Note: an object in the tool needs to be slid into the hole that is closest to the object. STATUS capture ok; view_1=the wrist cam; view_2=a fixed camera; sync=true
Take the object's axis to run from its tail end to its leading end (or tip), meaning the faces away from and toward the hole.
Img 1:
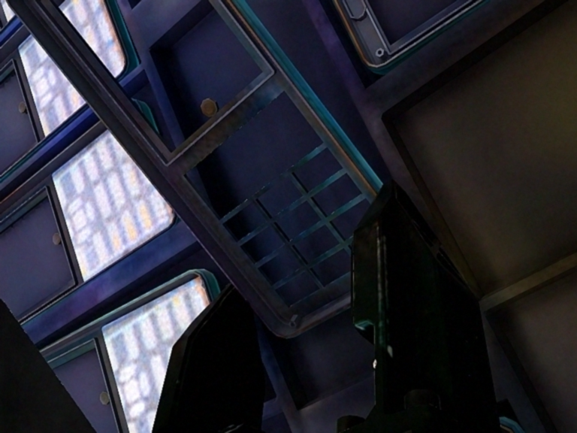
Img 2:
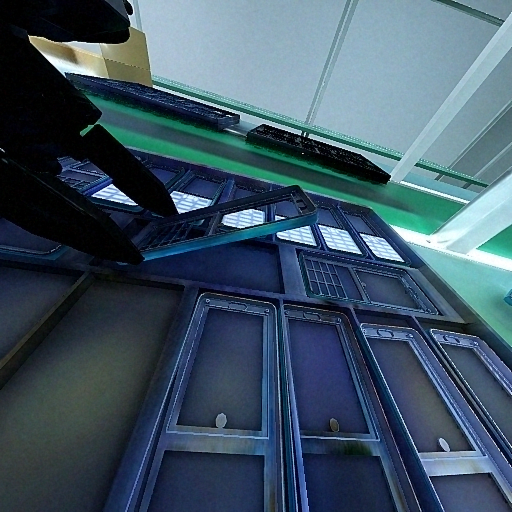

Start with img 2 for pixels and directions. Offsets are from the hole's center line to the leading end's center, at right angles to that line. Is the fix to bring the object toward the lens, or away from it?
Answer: Away from the lens, 4.3 mm.
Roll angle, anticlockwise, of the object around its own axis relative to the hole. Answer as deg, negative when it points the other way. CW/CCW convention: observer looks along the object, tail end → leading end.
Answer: +1
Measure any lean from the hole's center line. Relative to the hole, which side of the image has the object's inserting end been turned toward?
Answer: Right
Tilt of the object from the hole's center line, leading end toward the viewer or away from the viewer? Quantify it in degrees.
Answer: Toward, 12°
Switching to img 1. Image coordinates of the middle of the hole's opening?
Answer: (281, 164)
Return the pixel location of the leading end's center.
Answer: (216, 113)
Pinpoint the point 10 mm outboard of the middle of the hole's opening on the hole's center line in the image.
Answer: (264, 160)
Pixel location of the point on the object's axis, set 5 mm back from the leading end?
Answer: (208, 118)
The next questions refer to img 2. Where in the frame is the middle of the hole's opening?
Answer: (203, 252)
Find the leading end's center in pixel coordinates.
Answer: (217, 226)
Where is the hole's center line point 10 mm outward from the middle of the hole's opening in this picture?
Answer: (204, 243)
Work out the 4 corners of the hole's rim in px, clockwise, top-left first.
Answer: (84, 264), (134, 216), (279, 244), (285, 294)
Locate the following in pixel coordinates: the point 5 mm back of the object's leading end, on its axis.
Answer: (215, 220)
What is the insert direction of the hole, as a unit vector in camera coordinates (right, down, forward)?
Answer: [-0.22, 0.70, 0.68]
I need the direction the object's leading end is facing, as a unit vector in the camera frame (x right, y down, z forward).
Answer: [0.24, 0.77, 0.59]
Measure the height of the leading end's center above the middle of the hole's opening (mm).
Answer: 30.9 mm
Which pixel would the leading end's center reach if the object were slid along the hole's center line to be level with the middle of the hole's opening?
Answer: (215, 256)
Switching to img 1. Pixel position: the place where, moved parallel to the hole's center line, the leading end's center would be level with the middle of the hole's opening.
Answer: (274, 133)
